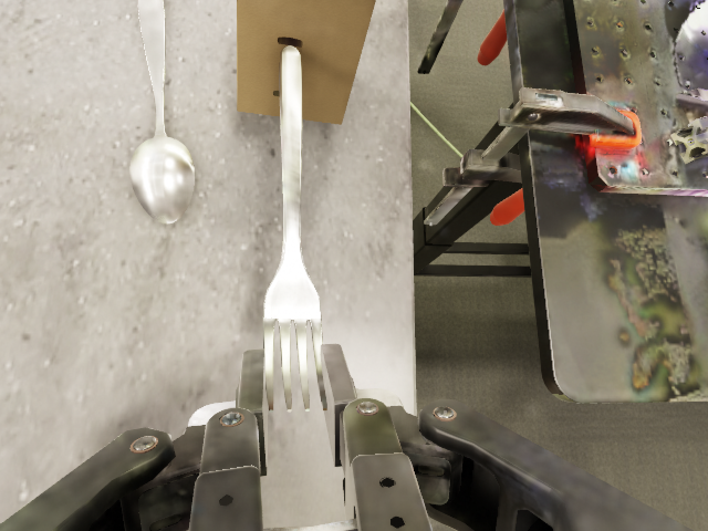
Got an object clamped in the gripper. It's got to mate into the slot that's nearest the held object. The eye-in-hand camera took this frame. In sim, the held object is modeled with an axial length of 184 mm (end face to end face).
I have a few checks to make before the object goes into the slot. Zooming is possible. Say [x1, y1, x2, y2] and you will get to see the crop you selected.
[260, 0, 380, 120]
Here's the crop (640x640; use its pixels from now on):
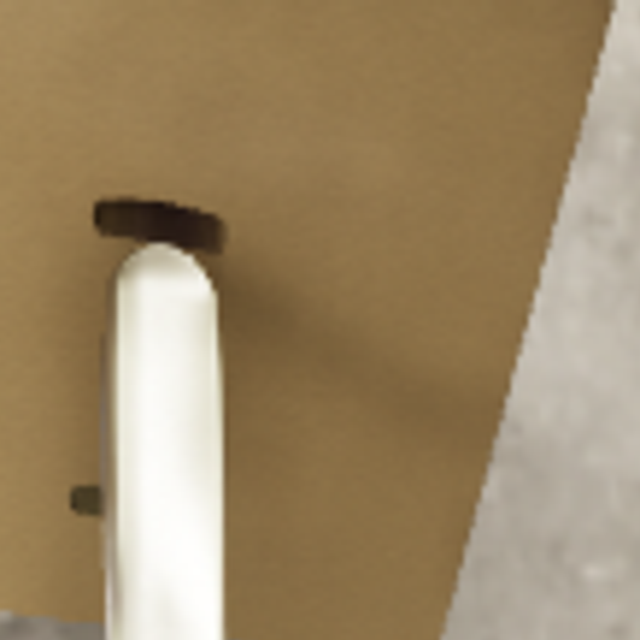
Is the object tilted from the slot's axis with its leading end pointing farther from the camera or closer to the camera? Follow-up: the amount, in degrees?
1° farther
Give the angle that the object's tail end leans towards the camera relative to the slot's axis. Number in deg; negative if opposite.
1
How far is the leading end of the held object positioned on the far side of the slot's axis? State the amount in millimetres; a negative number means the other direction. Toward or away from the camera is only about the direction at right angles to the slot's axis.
1.5
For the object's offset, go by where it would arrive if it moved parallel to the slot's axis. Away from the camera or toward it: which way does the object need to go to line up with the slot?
toward
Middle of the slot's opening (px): x=161, y=223
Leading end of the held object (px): x=163, y=254
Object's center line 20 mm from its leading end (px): x=164, y=397
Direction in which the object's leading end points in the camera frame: [-0.07, -0.89, 0.46]
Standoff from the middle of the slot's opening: 2.4 mm
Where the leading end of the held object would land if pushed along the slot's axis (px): x=163, y=237
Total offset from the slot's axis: 1.5 mm
